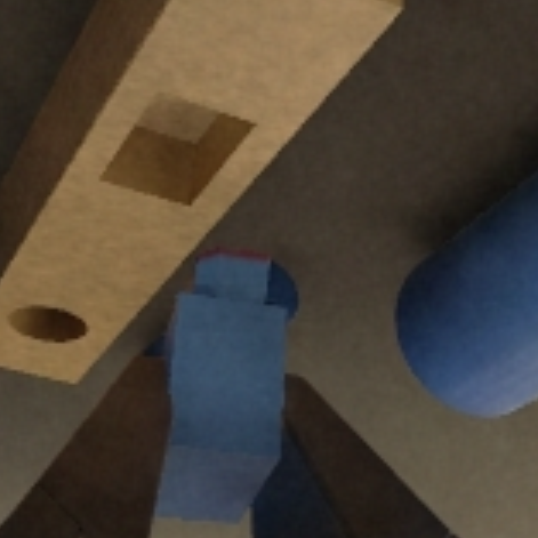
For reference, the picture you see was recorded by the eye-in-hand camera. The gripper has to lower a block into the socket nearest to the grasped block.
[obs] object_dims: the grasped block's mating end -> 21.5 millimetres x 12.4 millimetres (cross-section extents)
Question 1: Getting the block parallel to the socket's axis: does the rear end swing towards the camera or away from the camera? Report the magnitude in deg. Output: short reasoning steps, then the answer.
If it were straight, the block would be seen about 61° from end-on
It's seen about 58° from end-on
Its rear end leans 61 - 58 = 3° towards the camera, so its leading end points away from the camera
Answer: away, 3 degrees
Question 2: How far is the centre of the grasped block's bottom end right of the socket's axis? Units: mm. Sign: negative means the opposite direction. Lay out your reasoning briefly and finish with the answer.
Leading end at (221, 285), socket at (174, 152)
Gap along the axis ≈ 22.0 mm
Pushed straight in, it lands at (233, 137)
Its miss has a component of 56.8 px right
Scale that way ≈ 7.58 px/mm
Offset = 56.8 / 7.58 = 7.5 mm
Answer: +7.5
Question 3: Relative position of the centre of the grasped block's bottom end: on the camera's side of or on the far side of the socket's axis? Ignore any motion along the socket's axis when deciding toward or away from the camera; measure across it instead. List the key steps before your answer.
Leading end at (221, 285), socket at (174, 152)
Gap along the axis ≈ 22.0 mm
Pushed straight in, it lands at (233, 137)
Its miss has a component of 21.0 px towards the camera
Scale that way ≈ 4.4 px/mm
Offset = 21.0 / 4.4 = 4.8 mm
Answer: camera's side
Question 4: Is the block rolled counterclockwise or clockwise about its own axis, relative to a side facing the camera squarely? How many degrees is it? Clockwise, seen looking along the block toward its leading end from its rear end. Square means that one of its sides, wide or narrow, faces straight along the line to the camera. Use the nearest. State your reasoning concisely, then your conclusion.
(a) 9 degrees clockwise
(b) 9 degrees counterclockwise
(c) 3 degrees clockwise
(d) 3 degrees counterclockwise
Across its leading end, its midline runs from (187, 280) to (254, 290)
Square to the camera, that would run from (187, 282) to (255, 287)
So it's rolled about 9° clockwise
Answer: a
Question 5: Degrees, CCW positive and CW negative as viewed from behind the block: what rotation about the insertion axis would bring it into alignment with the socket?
-13°
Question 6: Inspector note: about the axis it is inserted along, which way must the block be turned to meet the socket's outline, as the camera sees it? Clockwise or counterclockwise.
clockwise
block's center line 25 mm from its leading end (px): (207, 473)
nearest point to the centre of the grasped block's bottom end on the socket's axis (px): (159, 297)
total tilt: 3 degrees
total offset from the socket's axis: 8.9 mm
